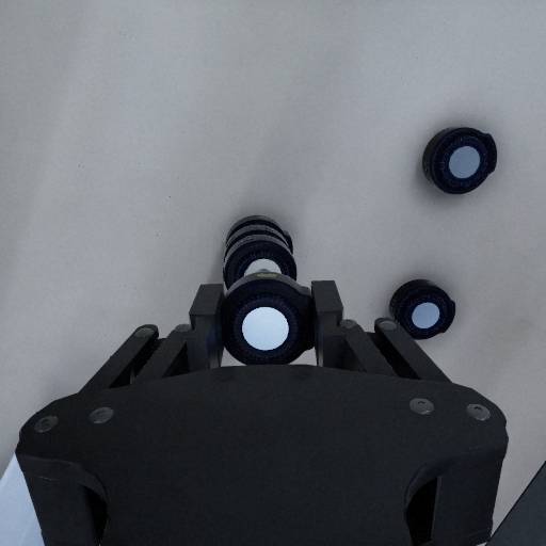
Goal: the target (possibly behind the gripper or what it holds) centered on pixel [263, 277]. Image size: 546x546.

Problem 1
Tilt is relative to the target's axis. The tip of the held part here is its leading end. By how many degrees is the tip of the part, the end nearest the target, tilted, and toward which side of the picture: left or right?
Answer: 5.3° to the right
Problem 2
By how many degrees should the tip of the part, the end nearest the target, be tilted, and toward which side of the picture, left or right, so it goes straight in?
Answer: 5.3° to the left
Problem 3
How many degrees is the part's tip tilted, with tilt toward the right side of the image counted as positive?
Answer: 5.3°
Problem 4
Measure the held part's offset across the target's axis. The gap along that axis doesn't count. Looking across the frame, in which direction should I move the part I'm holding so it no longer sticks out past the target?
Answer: To the right.
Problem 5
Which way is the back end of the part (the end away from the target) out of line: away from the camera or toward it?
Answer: Toward it
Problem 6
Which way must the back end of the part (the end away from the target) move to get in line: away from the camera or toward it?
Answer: Away from the camera
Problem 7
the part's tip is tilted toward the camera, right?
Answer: no
